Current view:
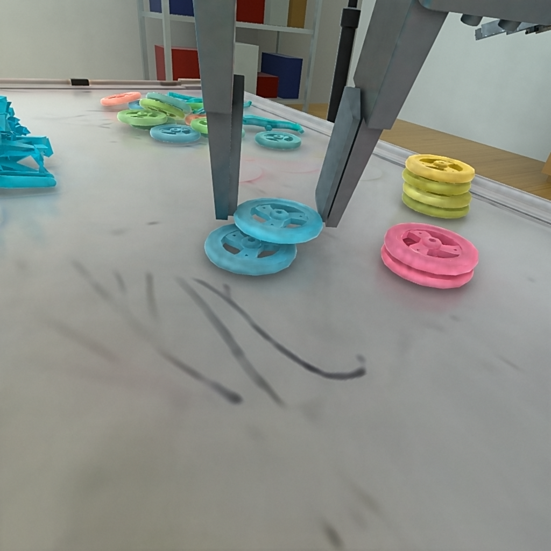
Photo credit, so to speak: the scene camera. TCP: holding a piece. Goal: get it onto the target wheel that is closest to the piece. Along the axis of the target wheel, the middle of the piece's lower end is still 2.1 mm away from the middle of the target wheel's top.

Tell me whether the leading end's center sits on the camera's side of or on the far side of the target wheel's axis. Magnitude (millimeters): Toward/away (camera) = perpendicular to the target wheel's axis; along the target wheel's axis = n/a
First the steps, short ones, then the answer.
Leading end at (277, 225), target wheel at (251, 240)
Gap along the axis ≈ 2.1 mm
Pushed straight on, it lands at (277, 231)
Its miss has a component of 11.3 px away from the camera
Scale that way ≈ 1.36 px/mm
Offset = 11.3 / 1.36 = 8.3 mm
Answer: Far side, 8.3 mm
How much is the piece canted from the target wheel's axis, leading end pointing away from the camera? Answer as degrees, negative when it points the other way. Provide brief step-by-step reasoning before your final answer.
Leading end at (277, 225)
10 mm back along its center line: (281, 198)
If it were straight, that would be at (280, 198)
The difference has a component of 0.2 px away from the camera
At about 1.14 px/mm, that's 0.2 / 1.14 = 0.2 mm
Its upper end leans asin(0.2 / 10) = 1° that way, so its leading end points towards the camera
Answer: -1
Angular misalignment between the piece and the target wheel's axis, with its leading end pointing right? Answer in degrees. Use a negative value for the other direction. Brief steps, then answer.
Leading end at (277, 225)
10 mm back along its center line: (281, 198)
If it were straight, that would be at (280, 198)
The difference has a component of 0.6 px right
At about 3.01 px/mm, that's 0.6 / 3.01 = 0.2 mm
Its upper end leans asin(0.2 / 10) = 1° that way, so its leading end points left
Answer: -1
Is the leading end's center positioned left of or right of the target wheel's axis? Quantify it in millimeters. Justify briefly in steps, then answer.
Leading end at (277, 225), target wheel at (251, 240)
Gap along the axis ≈ 2.1 mm
Pushed straight on, it lands at (277, 231)
Its miss has a component of 24.4 px right
Scale that way ≈ 2.94 px/mm
Offset = 24.4 / 2.94 = 8.3 mm
Answer: Right, 8.3 mm
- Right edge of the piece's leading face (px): (320, 230)
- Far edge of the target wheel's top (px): (254, 220)
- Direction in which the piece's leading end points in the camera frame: [-0.11, 0.84, 0.53]
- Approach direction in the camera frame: [-0.09, 0.83, 0.55]
